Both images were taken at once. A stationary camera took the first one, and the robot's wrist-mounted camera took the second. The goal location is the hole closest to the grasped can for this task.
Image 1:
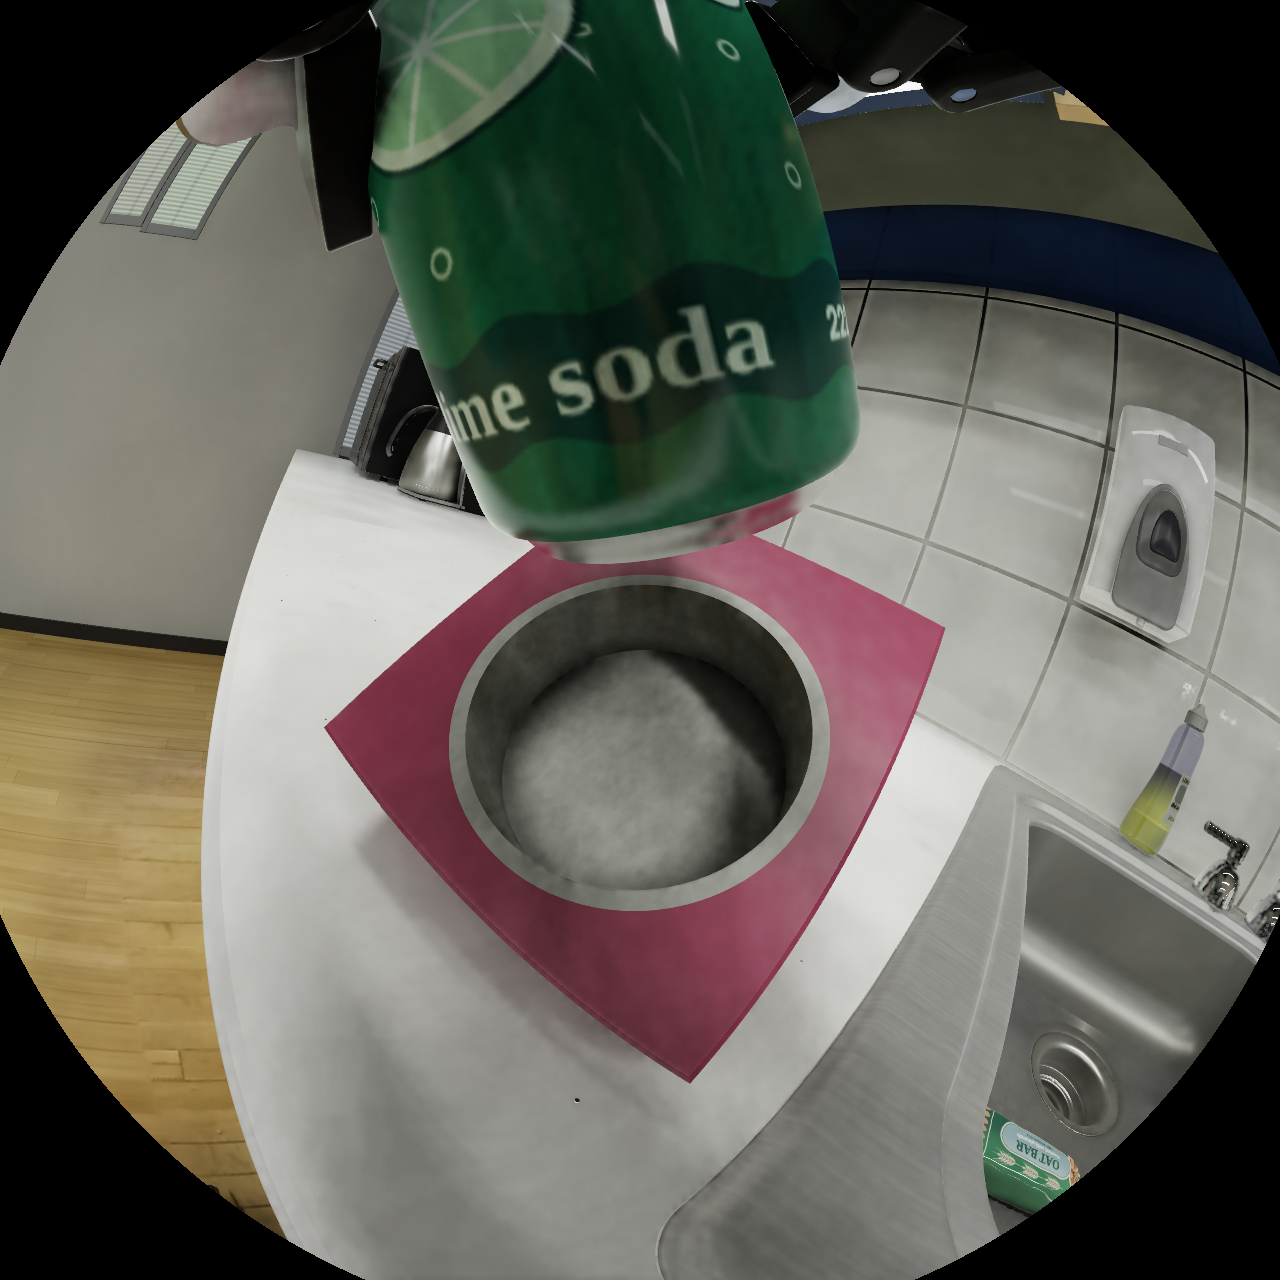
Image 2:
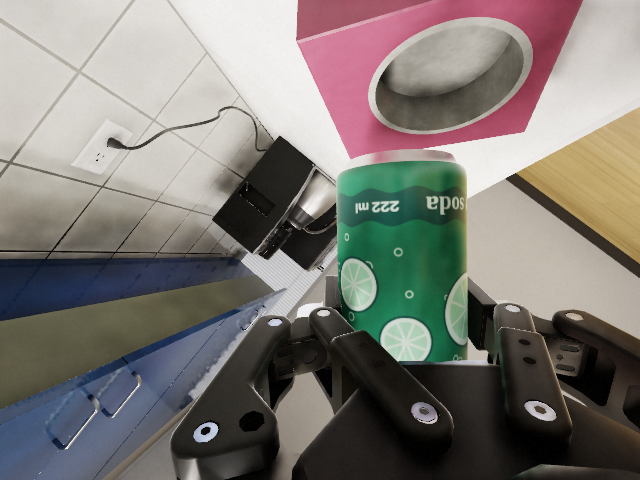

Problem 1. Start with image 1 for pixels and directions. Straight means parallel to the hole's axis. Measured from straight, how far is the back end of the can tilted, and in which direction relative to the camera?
15°, away from the camera
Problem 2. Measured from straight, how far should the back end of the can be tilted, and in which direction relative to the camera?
15°, toward the camera
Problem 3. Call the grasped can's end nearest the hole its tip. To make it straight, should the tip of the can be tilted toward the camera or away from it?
The tip should be tilted 15° away from the camera.
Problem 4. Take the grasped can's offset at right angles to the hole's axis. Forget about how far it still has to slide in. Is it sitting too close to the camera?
No
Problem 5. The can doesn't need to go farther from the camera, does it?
No, it doesn't.
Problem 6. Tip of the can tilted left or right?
Right
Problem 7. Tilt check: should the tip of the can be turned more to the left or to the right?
left
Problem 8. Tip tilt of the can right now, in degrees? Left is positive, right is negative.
-11°
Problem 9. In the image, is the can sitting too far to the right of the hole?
Yes
